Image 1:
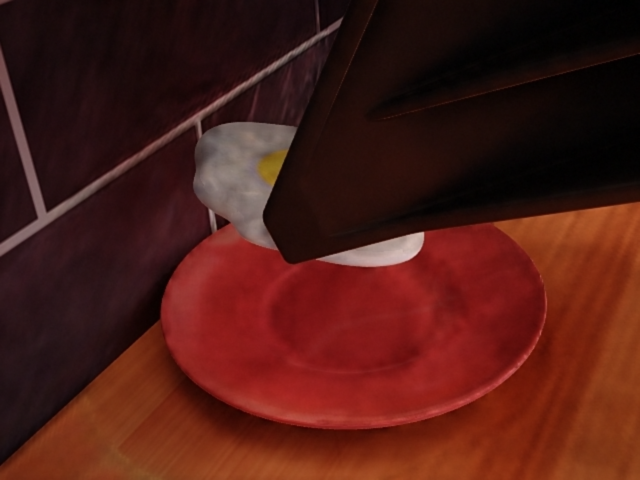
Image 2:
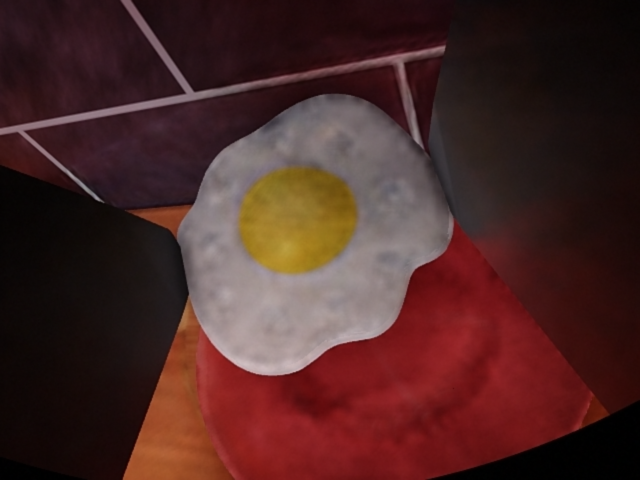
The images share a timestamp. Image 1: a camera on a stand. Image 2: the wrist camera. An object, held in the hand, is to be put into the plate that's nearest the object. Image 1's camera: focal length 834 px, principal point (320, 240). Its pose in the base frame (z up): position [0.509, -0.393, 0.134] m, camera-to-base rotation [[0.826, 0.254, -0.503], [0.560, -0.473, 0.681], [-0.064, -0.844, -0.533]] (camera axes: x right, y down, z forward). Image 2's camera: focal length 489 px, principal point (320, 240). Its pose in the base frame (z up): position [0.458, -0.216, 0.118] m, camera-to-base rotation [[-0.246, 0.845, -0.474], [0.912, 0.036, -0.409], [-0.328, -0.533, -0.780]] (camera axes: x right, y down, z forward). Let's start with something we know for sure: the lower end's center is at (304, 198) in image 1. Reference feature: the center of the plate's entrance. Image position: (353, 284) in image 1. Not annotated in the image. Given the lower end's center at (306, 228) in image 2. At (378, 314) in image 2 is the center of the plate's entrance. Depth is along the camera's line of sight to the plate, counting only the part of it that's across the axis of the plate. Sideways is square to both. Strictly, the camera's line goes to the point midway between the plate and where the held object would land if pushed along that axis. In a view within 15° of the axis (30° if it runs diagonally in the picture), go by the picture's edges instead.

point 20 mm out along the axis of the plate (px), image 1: (350, 216)
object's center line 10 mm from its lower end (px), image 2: (294, 210)
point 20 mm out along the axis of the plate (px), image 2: (356, 274)
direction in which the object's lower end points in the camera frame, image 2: [0.21, 0.31, 0.93]
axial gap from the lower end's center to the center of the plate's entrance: 28 mm
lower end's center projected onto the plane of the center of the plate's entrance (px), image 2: (345, 289)
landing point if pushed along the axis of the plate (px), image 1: (312, 298)

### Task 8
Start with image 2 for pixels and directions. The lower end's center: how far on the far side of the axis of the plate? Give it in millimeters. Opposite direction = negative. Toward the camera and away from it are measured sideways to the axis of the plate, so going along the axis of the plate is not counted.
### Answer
+11

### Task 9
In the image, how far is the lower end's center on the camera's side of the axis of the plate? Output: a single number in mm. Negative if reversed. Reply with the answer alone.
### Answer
-11

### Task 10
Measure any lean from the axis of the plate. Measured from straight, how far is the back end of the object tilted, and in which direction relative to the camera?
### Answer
16.6°, toward the camera

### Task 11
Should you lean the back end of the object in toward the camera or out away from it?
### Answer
away

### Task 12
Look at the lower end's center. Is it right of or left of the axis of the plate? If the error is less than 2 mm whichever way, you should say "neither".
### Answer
left

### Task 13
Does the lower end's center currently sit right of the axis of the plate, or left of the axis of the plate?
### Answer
left

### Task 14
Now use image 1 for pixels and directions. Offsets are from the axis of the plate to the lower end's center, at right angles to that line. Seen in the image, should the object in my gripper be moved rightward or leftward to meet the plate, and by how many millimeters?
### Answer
Rightward, 10 mm
